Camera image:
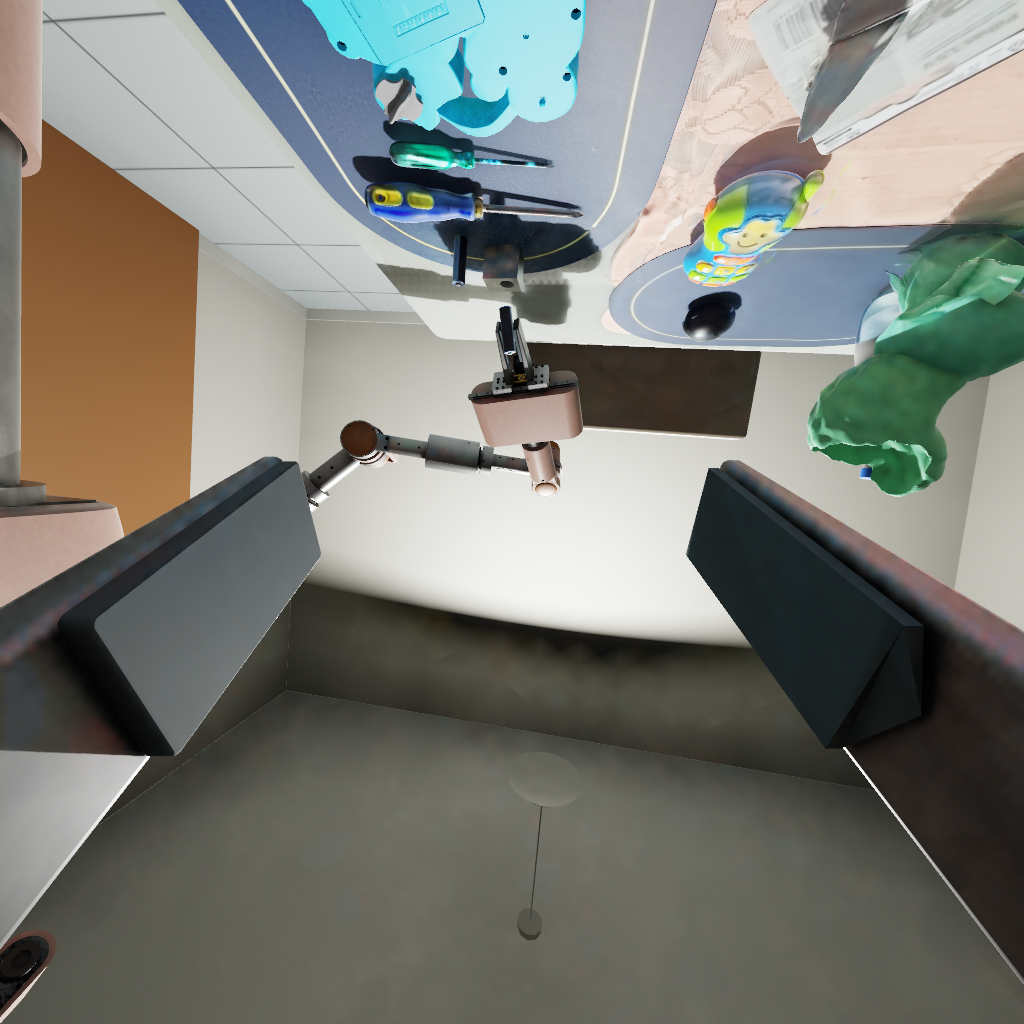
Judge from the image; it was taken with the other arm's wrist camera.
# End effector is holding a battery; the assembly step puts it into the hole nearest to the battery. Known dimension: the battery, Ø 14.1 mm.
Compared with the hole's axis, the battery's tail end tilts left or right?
right

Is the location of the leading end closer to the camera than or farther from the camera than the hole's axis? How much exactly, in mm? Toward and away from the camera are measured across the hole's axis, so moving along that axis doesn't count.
Can't tell exactly from this view: probably between 4 mm closer and 6 mm farther. I'd look again from closer, or from another side.

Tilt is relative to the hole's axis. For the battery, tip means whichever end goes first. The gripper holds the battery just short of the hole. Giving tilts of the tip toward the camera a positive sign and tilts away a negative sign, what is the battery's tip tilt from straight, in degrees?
+6.4°

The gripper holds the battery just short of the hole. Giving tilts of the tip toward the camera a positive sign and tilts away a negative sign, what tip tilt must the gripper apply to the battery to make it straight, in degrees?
-6.4°

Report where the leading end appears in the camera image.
x=505, y=307

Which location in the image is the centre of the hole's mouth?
x=507, y=284

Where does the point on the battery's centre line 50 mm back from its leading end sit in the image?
x=510, y=353

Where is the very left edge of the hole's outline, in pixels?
x=500, y=283

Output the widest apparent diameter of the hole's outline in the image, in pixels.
14 px

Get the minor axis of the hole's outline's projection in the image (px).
7 px

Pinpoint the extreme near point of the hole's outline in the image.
x=507, y=280

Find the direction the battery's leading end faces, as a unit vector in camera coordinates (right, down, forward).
[-0.11, -0.98, -0.19]

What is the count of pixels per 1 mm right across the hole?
0.9

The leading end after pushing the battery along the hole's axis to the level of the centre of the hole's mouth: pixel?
x=507, y=283
